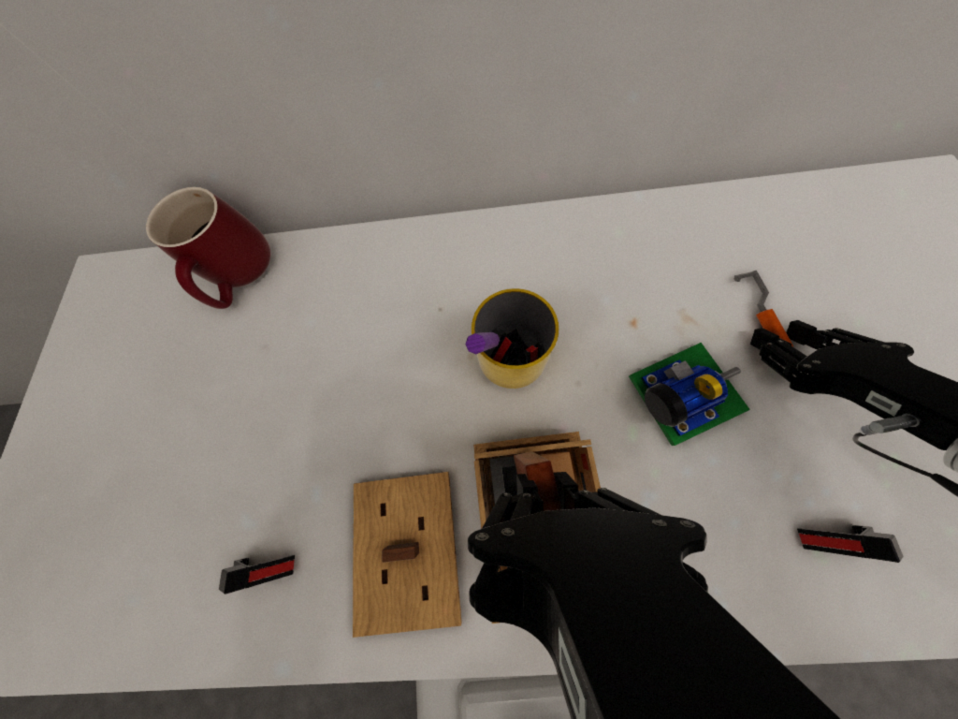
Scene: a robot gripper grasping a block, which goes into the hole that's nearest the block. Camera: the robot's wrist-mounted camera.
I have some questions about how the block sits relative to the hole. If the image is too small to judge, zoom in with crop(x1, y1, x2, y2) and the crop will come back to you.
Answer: crop(460, 400, 590, 530)
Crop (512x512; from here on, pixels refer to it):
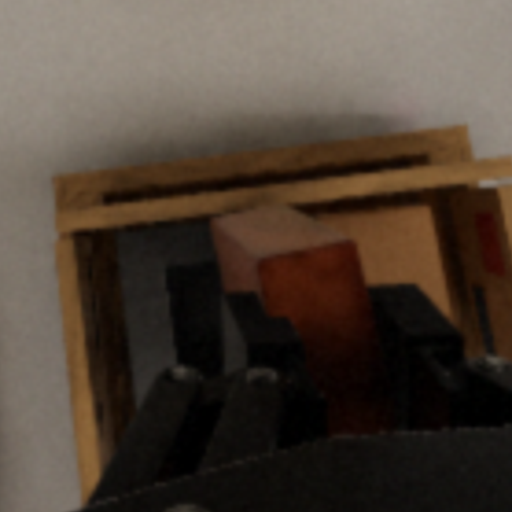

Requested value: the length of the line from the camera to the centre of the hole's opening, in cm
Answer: 25.7 cm

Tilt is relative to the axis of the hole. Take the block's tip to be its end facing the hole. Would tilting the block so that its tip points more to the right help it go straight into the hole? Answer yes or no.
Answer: yes

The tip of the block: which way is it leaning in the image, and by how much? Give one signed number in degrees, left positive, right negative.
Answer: 4.7°

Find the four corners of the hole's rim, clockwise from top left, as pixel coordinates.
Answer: (162, 267), (243, 257), (267, 420), (183, 430)

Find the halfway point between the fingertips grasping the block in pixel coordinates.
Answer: (318, 344)

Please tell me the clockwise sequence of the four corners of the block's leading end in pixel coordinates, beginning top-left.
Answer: (208, 218), (284, 202), (319, 356), (241, 373)

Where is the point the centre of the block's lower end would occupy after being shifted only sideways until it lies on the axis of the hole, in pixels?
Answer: (215, 346)

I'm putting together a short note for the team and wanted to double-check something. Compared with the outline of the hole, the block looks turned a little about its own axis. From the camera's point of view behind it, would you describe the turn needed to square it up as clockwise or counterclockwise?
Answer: Clockwise

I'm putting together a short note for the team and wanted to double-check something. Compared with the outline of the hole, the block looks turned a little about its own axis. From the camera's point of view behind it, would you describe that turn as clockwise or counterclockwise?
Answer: Counterclockwise

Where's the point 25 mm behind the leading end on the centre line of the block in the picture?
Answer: (286, 310)

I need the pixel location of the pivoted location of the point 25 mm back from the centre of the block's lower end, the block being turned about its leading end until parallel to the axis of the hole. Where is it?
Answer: (274, 294)

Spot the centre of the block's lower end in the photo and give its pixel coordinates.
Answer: (263, 286)

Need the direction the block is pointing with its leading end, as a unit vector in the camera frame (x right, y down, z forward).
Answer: [-0.01, 0.20, 0.98]

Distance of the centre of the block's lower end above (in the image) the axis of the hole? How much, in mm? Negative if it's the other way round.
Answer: 11

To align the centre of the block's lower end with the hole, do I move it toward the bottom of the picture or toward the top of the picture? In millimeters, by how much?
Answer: down, 11 mm

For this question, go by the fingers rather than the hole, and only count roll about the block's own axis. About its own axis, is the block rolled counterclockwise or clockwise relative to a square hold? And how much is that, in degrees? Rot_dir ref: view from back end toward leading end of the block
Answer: counterclockwise, 8.9°

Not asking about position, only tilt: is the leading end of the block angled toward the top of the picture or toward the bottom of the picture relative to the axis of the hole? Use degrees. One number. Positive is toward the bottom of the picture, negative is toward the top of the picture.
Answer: -5.9

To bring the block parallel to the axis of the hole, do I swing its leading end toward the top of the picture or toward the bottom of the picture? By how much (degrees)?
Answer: down, 5.9°

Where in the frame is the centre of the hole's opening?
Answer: (213, 342)
